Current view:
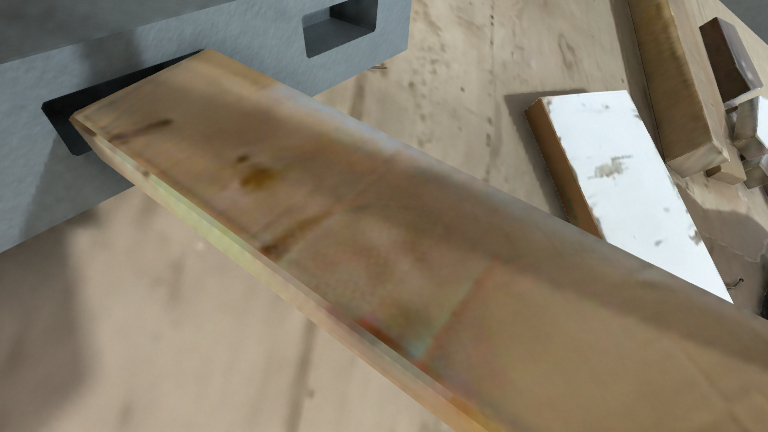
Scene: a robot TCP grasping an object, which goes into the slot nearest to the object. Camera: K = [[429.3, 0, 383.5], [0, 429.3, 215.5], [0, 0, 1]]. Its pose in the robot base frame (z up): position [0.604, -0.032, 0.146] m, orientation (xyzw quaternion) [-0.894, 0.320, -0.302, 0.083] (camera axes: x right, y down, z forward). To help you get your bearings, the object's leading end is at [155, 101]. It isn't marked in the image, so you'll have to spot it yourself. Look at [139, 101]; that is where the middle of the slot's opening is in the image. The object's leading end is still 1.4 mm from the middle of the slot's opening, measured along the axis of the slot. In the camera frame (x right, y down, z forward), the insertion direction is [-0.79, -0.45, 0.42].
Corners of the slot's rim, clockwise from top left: [39, 103], [201, 49], [213, 99], [70, 159]
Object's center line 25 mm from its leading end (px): [232, 147]
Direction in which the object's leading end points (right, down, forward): [-0.79, -0.46, 0.41]
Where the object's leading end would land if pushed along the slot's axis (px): [152, 98]
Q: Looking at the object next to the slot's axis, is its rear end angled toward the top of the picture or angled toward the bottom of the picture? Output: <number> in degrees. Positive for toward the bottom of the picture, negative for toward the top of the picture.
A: 0
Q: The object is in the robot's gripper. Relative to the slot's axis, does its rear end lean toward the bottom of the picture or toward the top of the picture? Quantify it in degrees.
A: 0°
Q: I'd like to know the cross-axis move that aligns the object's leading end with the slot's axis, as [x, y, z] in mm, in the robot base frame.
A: [-2.5, 0.3, 0.4]
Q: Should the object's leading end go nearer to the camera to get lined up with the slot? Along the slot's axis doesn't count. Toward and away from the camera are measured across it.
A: Yes
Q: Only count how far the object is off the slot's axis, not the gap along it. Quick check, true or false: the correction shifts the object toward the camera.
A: True
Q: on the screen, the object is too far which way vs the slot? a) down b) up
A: b
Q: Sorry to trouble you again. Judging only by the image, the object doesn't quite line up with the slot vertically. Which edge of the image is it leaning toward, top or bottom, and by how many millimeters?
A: Top, 1.7 mm
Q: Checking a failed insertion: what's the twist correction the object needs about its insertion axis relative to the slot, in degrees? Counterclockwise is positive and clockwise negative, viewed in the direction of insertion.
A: -6°
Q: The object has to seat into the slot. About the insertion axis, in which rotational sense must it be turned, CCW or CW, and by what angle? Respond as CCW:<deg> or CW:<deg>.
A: CW:6
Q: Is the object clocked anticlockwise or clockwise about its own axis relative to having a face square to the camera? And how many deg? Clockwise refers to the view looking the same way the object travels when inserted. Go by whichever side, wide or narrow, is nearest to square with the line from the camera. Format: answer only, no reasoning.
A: 32° clockwise
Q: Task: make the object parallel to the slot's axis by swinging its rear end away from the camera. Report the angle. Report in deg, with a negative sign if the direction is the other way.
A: -1
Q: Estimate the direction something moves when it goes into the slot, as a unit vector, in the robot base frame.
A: [0.00, 0.82, -0.57]
